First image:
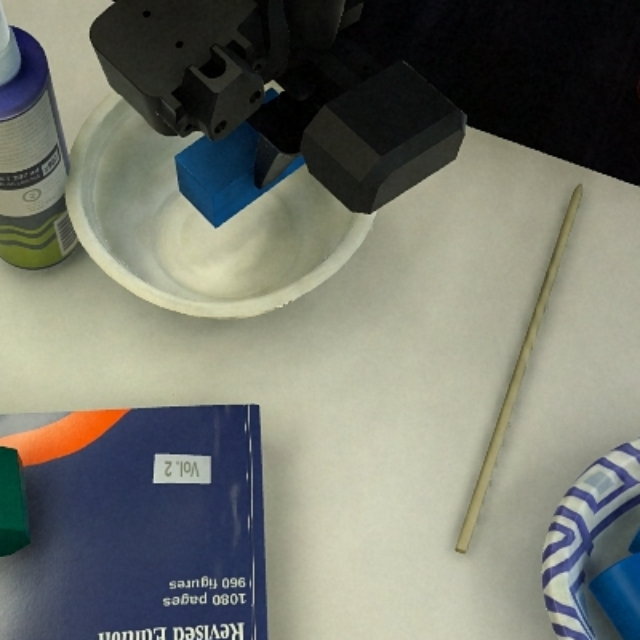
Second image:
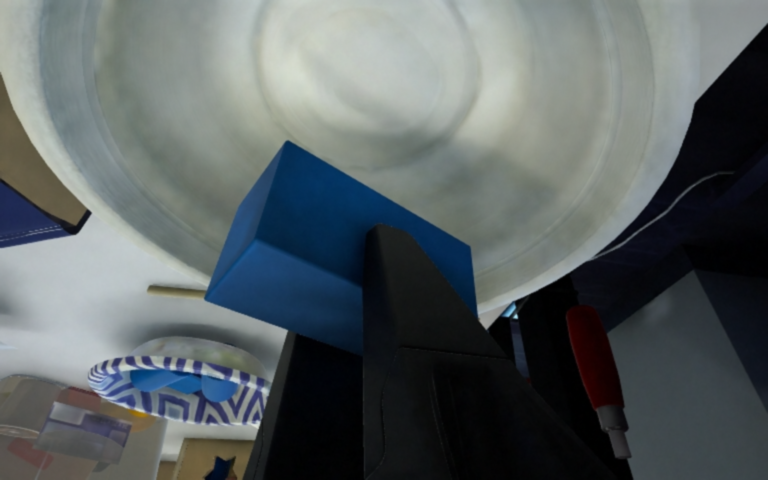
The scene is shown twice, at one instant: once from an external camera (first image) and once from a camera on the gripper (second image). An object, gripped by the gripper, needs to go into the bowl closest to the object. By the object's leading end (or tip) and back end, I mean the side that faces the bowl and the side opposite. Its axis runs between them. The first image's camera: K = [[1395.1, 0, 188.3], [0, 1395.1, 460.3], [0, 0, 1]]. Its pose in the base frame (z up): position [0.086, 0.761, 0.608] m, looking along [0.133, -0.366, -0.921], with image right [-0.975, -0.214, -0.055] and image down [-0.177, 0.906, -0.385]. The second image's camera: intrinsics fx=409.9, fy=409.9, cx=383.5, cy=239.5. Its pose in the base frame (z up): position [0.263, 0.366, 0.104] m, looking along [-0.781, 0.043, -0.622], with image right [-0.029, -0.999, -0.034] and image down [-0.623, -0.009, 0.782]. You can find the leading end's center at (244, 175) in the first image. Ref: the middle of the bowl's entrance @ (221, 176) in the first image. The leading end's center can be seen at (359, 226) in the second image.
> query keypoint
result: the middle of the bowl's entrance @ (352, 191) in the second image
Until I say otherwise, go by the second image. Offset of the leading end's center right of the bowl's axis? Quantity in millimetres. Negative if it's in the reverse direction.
2.7

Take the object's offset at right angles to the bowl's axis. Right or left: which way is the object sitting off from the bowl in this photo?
right

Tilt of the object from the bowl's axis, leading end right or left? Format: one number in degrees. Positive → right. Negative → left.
1

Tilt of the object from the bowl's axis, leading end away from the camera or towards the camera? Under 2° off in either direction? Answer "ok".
ok

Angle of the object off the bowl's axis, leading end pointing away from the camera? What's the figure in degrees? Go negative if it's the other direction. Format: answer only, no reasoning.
1

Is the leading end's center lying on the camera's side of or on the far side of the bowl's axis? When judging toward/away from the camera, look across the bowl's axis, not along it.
far side
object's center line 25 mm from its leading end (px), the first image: (242, 146)
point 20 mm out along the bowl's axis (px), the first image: (220, 153)
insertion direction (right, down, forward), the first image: [0.06, 0.39, 0.92]
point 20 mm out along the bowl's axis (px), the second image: (345, 252)
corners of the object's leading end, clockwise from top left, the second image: (287, 138), (471, 245), (407, 286), (238, 205)
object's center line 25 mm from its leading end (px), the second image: (350, 303)
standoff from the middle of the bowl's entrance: 2.6 mm
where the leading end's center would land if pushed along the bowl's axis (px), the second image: (359, 219)
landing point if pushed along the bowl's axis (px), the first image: (244, 178)
